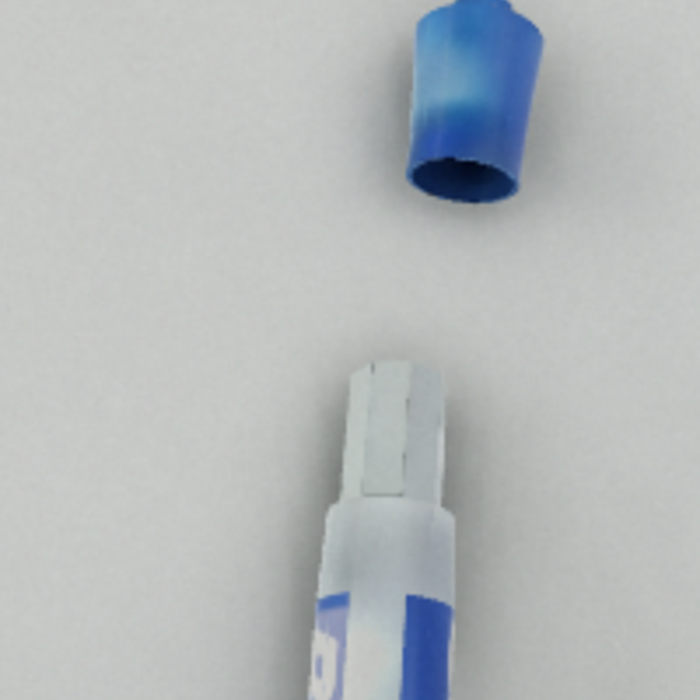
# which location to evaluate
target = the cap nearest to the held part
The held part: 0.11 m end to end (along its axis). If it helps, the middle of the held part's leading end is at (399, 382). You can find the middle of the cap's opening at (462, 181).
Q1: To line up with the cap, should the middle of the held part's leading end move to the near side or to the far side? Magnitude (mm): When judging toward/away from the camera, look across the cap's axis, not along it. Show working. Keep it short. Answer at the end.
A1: Leading end at (399, 382), cap at (462, 181)
Gap along the axis ≈ 28.4 mm
Pushed straight in, it lands at (425, 185)
Its miss has a component of 9.4 px to the far side
Scale that way ≈ 2.81 px/mm
Offset = 9.4 / 2.81 = 3.3 mm
So: 3.3 mm to the near side
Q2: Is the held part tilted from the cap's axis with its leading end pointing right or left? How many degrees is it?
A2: 3° left
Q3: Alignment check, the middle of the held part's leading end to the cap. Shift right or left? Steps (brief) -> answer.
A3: Leading end at (399, 382), cap at (462, 181)
Gap along the axis ≈ 28.4 mm
Pushed straight in, it lands at (425, 185)
Its miss has a component of 36.6 px left
Scale that way ≈ 7.23 px/mm
Offset = 36.6 / 7.23 = 5.1 mm
So: right
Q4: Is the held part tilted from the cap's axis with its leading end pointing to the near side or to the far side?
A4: far side
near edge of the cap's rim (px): (466, 159)
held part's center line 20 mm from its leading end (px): (390, 525)
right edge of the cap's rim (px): (514, 188)
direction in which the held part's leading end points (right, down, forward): [0.05, -0.92, 0.38]
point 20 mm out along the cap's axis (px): (445, 319)
